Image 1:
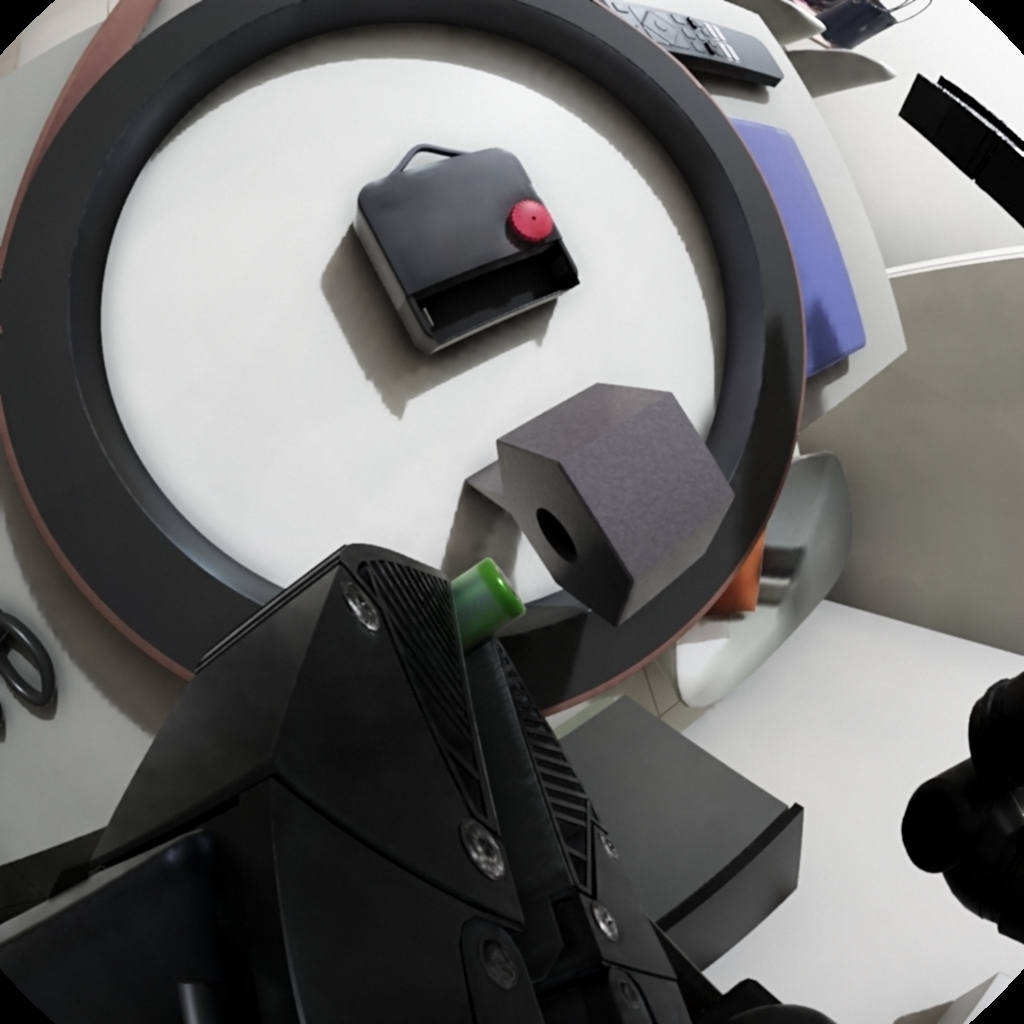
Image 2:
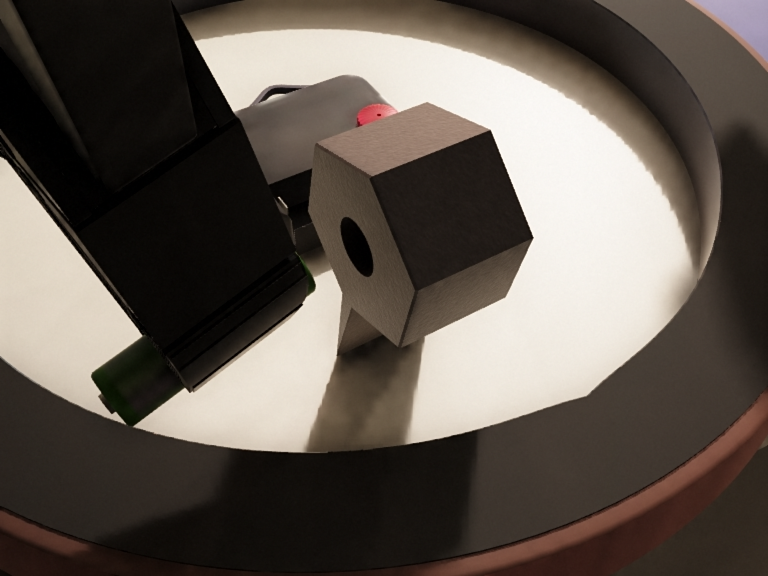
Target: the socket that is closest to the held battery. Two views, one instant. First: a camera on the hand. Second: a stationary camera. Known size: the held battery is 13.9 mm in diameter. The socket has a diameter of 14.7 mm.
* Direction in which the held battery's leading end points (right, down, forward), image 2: [0.77, -0.59, 0.25]
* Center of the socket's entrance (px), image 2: (356, 247)
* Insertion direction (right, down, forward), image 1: [0.81, -0.52, 0.27]
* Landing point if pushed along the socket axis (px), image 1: (566, 543)
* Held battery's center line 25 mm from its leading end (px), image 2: (205, 331)
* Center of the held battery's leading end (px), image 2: (298, 263)
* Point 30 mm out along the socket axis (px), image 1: (443, 612)
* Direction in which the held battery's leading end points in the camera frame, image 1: [0.82, -0.57, 0.03]
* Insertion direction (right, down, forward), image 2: [0.85, -0.38, 0.37]
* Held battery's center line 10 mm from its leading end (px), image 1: (469, 609)
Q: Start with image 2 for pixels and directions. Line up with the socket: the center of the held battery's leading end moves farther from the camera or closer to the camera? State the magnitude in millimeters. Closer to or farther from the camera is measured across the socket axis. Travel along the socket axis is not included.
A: 4 mm farther
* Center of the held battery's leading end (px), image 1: (509, 583)
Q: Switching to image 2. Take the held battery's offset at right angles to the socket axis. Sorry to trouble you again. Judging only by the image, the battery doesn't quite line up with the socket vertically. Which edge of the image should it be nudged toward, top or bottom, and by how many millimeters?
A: Bottom, 2 mm
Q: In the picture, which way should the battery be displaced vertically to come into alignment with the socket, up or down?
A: Down
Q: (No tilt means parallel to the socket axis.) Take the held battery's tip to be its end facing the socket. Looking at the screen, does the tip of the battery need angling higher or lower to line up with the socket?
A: Lower
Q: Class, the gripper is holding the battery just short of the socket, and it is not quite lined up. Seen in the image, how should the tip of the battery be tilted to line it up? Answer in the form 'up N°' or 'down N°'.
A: down 13.1°
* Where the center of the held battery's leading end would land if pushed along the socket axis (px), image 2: (359, 238)
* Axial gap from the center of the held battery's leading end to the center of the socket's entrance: 15 mm
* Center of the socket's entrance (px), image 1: (556, 536)
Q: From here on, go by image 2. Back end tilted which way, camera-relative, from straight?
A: Away from the camera.
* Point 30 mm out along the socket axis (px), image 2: (237, 297)
